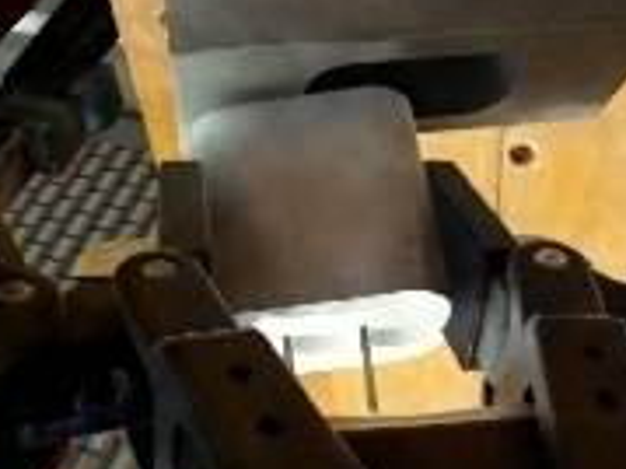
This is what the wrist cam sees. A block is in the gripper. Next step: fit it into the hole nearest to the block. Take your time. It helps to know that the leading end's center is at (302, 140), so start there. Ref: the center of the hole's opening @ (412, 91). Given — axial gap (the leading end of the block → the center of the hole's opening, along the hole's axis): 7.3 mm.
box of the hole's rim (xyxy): [302, 53, 524, 125]
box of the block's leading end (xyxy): [189, 85, 411, 188]
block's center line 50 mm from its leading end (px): (330, 386)
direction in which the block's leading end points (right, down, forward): [-0.03, -0.78, 0.62]
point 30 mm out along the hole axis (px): (438, 239)
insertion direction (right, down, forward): [-0.07, -0.91, 0.40]
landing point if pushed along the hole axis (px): (298, 105)
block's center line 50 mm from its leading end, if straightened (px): (333, 403)
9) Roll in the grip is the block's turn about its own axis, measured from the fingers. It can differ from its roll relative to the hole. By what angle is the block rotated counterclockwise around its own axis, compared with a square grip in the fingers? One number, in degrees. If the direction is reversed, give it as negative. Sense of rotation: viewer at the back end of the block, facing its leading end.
14
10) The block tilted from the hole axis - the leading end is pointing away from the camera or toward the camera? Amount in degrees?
away, 15°
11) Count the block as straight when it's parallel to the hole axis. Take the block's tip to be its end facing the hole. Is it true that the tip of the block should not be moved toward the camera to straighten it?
No
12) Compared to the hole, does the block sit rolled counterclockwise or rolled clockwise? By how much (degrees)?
counterclockwise, 9°
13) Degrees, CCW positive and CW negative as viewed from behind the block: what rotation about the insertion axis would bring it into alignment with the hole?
-9°
